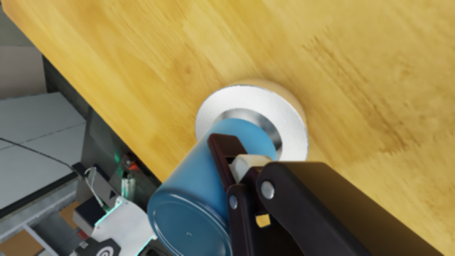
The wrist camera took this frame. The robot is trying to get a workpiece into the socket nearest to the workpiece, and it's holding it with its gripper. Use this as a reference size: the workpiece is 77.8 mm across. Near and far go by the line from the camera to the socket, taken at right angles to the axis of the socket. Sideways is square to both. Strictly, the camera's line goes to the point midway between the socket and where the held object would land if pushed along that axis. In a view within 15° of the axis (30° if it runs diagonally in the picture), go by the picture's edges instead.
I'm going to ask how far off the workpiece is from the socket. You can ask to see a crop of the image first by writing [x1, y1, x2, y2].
[150, 16, 390, 256]
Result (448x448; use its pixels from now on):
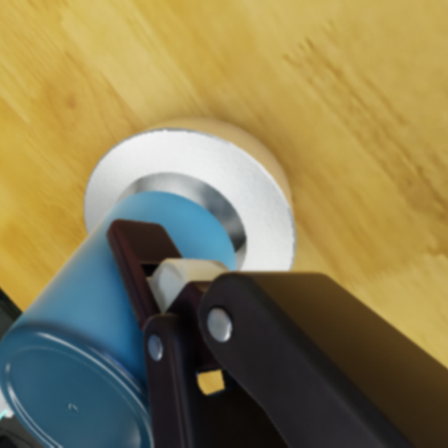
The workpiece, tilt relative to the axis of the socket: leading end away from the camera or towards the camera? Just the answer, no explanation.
Away
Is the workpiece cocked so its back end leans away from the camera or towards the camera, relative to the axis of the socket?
Towards
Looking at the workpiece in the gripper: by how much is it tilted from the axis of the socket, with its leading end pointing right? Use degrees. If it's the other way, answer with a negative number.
-1
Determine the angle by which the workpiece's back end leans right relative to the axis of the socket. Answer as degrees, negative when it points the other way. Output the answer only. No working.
1
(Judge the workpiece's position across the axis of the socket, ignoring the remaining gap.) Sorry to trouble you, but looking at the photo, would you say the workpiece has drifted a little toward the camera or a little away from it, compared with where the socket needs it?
away
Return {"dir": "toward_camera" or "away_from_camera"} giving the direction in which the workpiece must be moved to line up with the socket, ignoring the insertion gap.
{"dir": "toward_camera"}
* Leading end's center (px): (160, 259)
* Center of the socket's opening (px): (173, 238)
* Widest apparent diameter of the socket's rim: 141 px
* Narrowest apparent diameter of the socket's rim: 114 px
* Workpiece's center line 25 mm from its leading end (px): (144, 286)
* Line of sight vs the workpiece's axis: 35°
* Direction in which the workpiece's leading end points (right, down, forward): [0.35, -0.33, 0.88]
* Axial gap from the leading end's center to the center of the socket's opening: 14.5 mm
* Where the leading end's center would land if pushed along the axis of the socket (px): (169, 245)
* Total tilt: 6°
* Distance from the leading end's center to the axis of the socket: 5.6 mm
